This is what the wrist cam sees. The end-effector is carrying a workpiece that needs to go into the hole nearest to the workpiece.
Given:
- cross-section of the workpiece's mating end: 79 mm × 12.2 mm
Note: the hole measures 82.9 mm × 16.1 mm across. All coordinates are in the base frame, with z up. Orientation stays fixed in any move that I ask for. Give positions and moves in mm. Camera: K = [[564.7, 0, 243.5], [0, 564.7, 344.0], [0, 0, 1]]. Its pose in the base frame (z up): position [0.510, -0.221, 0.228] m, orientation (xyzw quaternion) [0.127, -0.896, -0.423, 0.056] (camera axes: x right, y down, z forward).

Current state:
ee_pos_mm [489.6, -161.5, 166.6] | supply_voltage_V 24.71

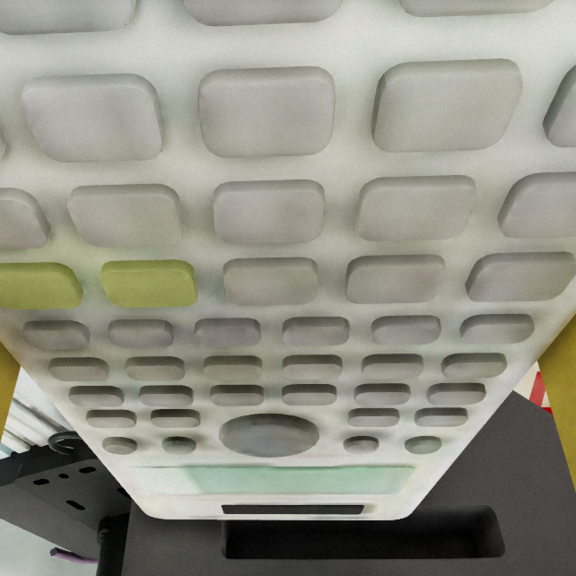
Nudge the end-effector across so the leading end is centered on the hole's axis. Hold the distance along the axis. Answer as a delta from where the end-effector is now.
[-23.6, -7.7, 8.8]
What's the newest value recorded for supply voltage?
24.71 V
